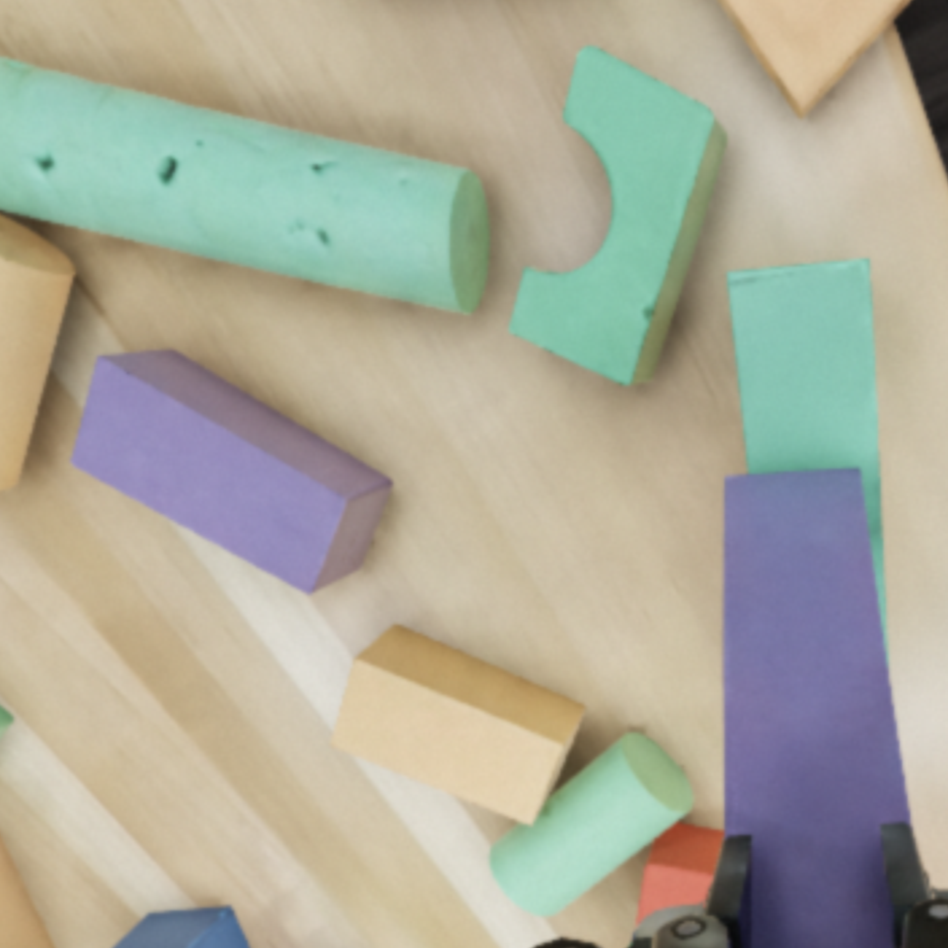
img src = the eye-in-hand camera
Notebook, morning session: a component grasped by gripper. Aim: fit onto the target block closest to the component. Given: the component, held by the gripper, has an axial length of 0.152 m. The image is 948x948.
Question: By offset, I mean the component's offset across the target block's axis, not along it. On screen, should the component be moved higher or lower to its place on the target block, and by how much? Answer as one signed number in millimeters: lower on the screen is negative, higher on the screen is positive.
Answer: +11.2 mm
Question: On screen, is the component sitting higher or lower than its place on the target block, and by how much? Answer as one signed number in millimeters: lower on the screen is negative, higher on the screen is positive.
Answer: -11.2 mm
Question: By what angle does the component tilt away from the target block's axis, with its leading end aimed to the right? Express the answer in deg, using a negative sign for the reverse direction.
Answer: 0
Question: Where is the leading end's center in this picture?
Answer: (802, 604)
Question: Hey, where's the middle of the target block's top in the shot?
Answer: (821, 564)
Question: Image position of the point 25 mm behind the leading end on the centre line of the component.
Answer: (800, 630)
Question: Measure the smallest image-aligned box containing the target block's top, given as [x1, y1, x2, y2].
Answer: [723, 257, 896, 801]
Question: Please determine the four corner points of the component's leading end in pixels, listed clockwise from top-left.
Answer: (724, 474), (860, 466), (871, 719), (751, 726)
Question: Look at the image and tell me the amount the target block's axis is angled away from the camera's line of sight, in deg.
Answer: 14
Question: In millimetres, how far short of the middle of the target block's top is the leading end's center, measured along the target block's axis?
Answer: Hard to tell when looking along the axis: about 0 to 7 mm. A look from the side would help.
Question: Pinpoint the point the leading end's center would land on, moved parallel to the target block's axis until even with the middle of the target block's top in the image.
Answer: (802, 602)
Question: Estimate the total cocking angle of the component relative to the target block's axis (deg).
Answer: 0
